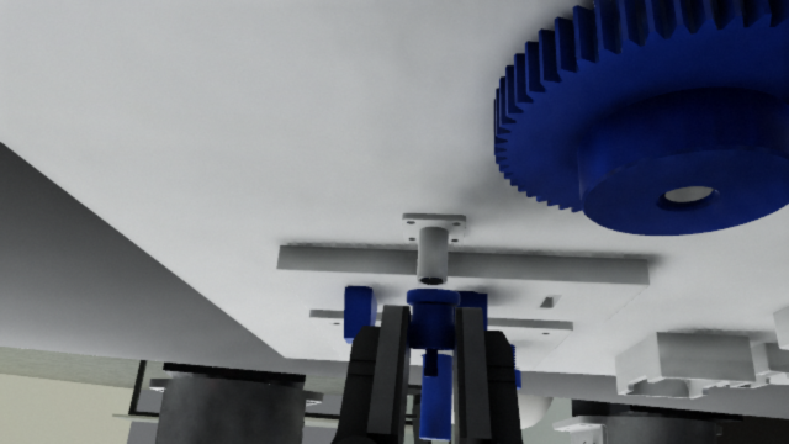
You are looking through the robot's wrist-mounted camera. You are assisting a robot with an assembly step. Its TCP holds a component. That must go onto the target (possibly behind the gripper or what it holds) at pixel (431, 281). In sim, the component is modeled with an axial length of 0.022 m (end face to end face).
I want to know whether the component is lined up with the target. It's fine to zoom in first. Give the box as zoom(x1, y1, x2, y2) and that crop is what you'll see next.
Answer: zoom(360, 260, 510, 410)
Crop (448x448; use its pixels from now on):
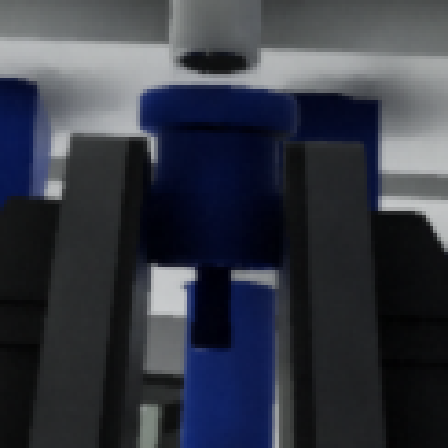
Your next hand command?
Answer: Swing the component's back end 9 degrees closer to the camera, pivoting on its leading end. Then guide it straight on.
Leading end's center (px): [218, 95]
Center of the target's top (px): [214, 64]
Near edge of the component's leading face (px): [219, 84]
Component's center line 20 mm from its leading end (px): [212, 322]
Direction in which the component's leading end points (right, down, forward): [0.04, -0.97, 0.25]
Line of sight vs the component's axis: 83 degrees
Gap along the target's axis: 2.9 mm
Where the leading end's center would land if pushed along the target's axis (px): [219, 64]
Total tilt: 9 degrees
